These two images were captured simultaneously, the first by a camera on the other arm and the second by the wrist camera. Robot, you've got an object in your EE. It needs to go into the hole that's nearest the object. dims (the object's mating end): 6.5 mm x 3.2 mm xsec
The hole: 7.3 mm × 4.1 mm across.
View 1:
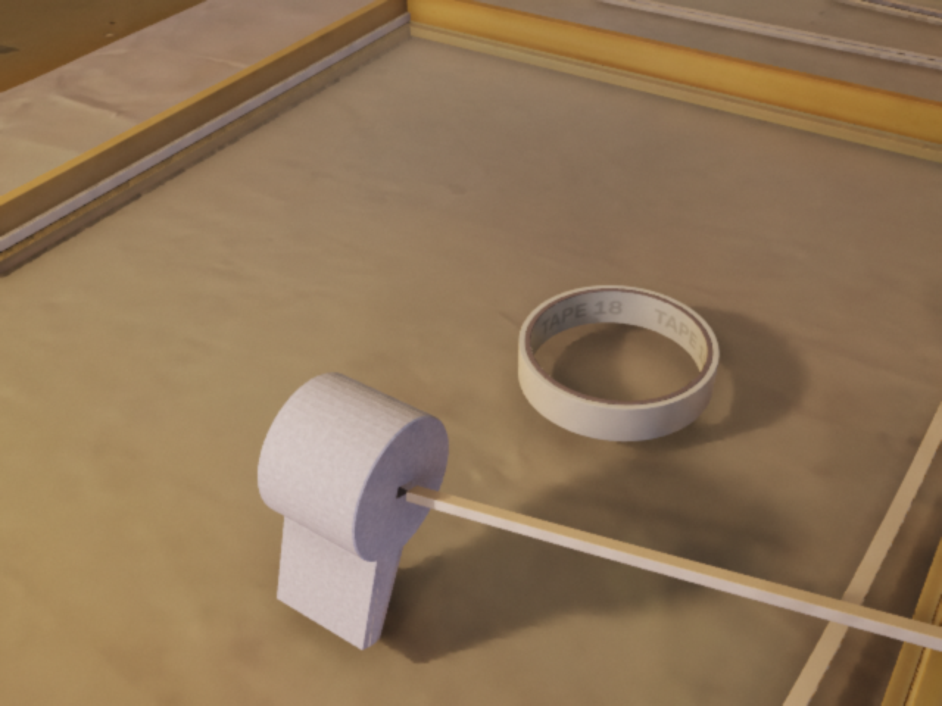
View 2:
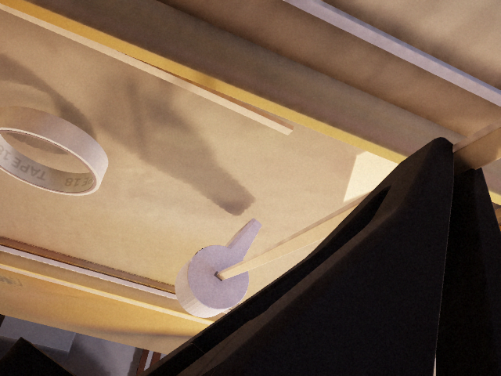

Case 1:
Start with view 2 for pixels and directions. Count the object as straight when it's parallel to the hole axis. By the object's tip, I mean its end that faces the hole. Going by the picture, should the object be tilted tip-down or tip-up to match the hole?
tip-down

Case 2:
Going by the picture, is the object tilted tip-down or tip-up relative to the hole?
tip-up

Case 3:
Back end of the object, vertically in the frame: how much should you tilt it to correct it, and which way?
8°, up

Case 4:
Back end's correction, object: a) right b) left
a
